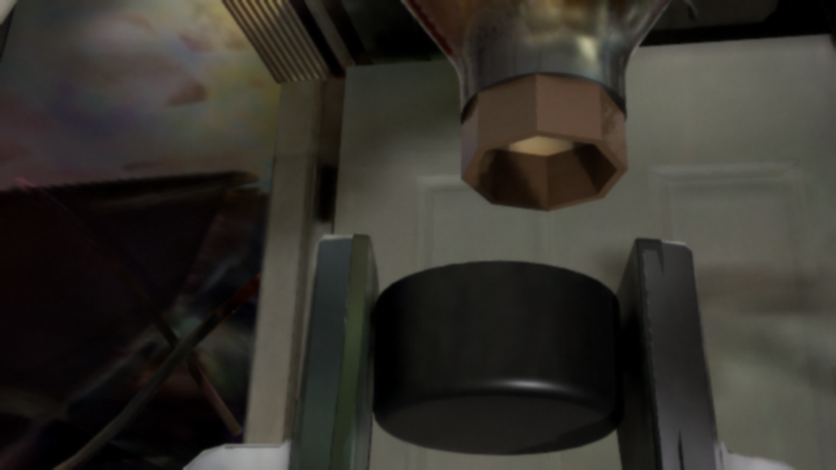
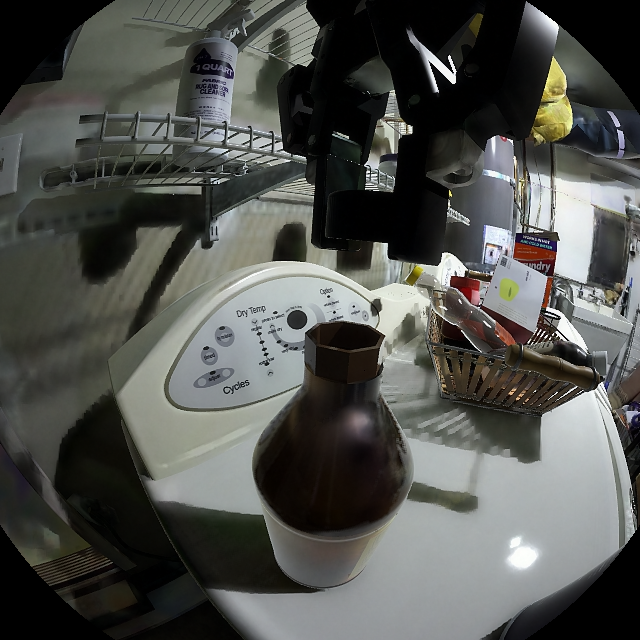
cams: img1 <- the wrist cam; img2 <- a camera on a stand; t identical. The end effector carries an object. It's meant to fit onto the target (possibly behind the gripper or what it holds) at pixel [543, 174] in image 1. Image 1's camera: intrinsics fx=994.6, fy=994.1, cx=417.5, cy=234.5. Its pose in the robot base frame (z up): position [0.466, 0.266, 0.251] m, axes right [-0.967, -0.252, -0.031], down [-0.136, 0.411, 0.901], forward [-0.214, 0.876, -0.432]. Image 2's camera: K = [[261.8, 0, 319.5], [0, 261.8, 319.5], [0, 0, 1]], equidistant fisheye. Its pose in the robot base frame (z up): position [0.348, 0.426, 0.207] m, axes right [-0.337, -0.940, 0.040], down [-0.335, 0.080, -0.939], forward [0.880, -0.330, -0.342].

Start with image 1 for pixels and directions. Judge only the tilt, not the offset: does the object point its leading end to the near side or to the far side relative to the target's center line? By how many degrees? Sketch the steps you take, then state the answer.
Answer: If it were straight, the object would be seen about 69° from end-on
It's seen about 68° from end-on
Its rear end leans 69 - 68 = 1° to the near side, so its leading end points to the far side
So: far side, 1°
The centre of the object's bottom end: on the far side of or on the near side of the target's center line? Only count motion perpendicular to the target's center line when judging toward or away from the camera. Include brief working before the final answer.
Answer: Image 1: leading end at [496, 309], target at [543, 174]
Image 2: leading end at [369, 240], target at [345, 334]
Let g be the gap along the axis, d the offset away from image 1's camera, and s the offset to the right in image 1
s ≈ -6.9 mm
In image 1 it looks 17.1 mm out along the axis: 0.87 g + 0.49 d + 0.01 s = 17.1
In image 2 it looks 32.7 mm out along the axis: 0.92 g - 0.28 d - 0.26 s = 32.7
Solving: g = 28.7 mm, d = -16.0 mm
So: near side
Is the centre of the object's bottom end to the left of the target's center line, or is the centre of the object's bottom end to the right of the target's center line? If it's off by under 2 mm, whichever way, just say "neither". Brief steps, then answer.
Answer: Leading end at [496, 309], target at [543, 174]
Gap along the axis ≈ 28.6 mm
Pushed straight on, it lands at [495, 119]
Its miss has a component of 46.8 px left
Scale that way ≈ 6.82 px/mm
Offset = 46.8 / 6.82 = 6.9 mm
So: left
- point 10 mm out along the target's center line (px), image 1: [544, 232]
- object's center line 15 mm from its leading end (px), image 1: [496, 424]
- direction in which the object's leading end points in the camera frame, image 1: [0.03, -0.90, 0.44]
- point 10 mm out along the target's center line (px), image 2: [348, 303]
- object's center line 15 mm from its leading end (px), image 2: [372, 197]
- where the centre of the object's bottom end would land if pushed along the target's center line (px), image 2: [363, 318]
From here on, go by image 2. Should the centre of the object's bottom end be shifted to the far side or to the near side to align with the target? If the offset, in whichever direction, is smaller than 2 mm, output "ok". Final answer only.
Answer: near side
